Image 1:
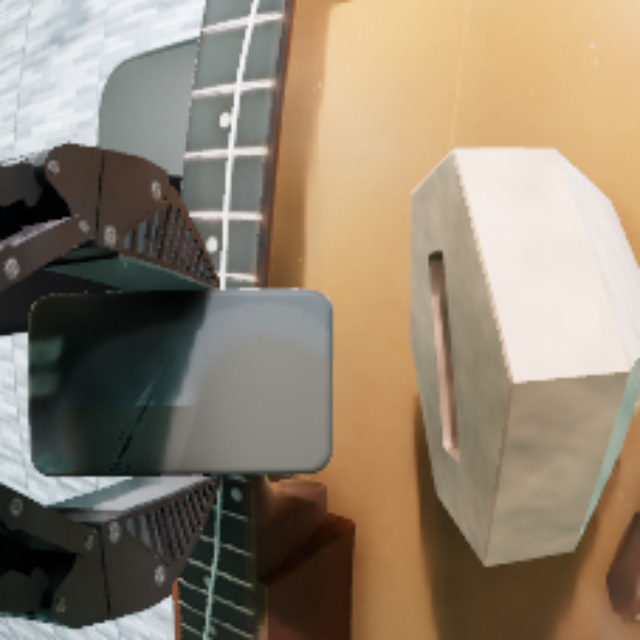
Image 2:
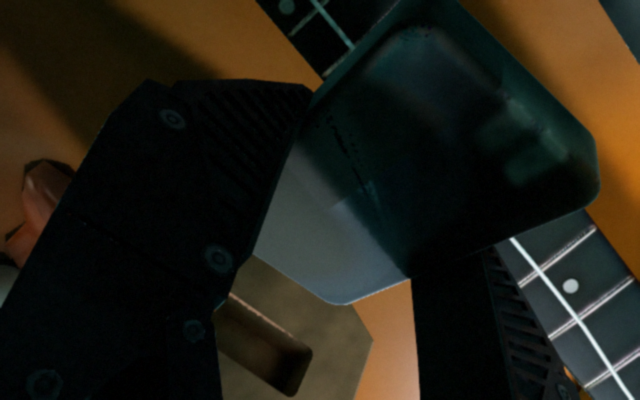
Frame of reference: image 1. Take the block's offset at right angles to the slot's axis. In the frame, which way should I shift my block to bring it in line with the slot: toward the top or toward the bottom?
top
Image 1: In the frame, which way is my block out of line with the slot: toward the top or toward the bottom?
bottom
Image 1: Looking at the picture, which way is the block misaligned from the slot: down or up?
Down
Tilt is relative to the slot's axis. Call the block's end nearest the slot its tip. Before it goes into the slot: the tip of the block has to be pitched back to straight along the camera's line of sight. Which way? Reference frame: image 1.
Toward the lens
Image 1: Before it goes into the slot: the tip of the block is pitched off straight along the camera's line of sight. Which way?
Away from the lens
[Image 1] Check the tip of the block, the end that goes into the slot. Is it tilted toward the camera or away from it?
Away from it
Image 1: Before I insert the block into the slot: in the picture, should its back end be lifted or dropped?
Dropped
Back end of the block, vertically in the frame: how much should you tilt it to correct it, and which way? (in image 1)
7°, down
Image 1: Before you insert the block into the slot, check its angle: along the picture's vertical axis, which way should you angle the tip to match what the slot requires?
Up
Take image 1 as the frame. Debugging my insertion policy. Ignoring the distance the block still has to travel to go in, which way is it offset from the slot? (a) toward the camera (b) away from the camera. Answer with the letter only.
b
